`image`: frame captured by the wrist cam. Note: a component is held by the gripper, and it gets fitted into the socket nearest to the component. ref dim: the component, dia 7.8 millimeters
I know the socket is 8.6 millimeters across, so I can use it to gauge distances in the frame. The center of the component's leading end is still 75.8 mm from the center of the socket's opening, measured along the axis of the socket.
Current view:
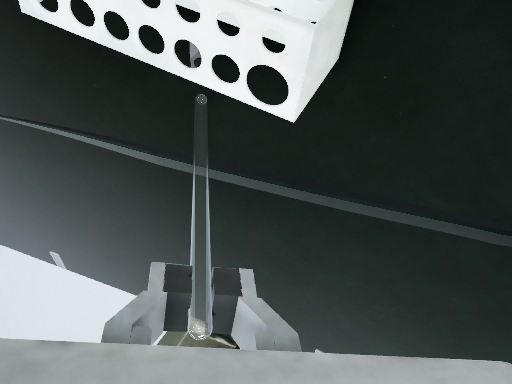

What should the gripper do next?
It's lined up and straight, so slide it straight in.
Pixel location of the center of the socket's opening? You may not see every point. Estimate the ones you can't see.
[199, 62]
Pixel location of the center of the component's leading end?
[200, 98]
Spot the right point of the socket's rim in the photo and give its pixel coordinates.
[205, 62]
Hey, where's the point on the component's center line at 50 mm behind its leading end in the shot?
[200, 131]
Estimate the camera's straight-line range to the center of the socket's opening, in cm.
41.2 cm
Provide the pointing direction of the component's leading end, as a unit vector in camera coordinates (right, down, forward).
[-0.09, -0.53, 0.84]
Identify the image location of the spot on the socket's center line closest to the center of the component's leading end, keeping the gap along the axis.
[201, 98]
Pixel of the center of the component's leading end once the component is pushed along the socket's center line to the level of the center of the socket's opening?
[198, 62]
